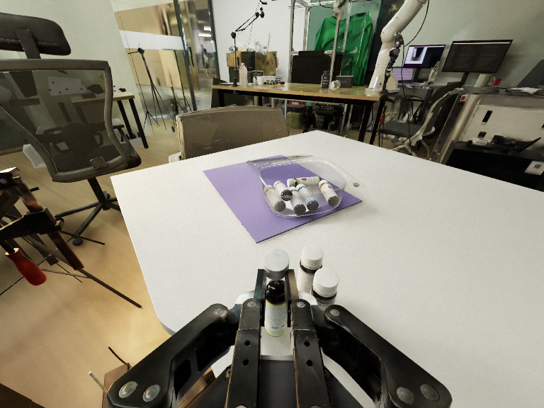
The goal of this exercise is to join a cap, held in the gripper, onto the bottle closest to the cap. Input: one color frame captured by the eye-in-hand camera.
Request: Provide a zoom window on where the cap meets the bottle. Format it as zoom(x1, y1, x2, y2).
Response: zoom(230, 230, 330, 330)
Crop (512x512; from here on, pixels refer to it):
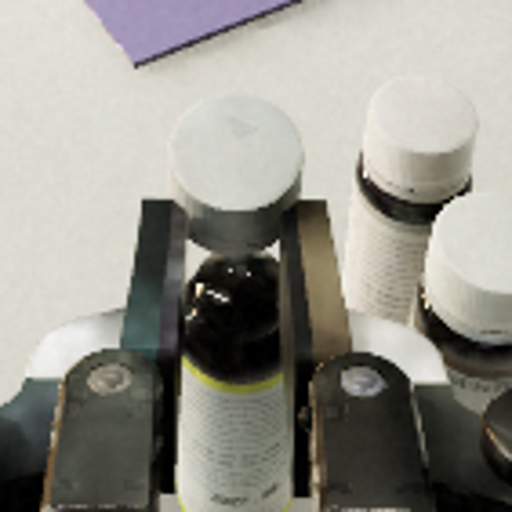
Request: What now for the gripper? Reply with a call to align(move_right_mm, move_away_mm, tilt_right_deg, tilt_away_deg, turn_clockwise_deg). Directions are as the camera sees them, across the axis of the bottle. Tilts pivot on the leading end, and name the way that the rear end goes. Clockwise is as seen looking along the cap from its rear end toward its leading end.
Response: align(1.7, -0.7, -1, 11, 0)
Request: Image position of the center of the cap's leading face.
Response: (233, 193)
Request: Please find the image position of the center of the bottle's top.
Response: (241, 283)
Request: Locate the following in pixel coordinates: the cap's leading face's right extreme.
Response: (299, 196)
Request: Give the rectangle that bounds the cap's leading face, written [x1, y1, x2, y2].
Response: [168, 136, 299, 256]
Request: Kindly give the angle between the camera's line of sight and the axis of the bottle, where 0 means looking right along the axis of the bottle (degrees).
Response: 35.7 degrees
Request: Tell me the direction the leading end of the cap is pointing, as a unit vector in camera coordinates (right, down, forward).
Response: [-0.01, 0.72, 0.69]
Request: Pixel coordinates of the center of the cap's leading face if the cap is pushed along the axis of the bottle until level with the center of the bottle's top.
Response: (231, 278)
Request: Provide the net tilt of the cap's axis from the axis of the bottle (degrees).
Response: 10.7 degrees
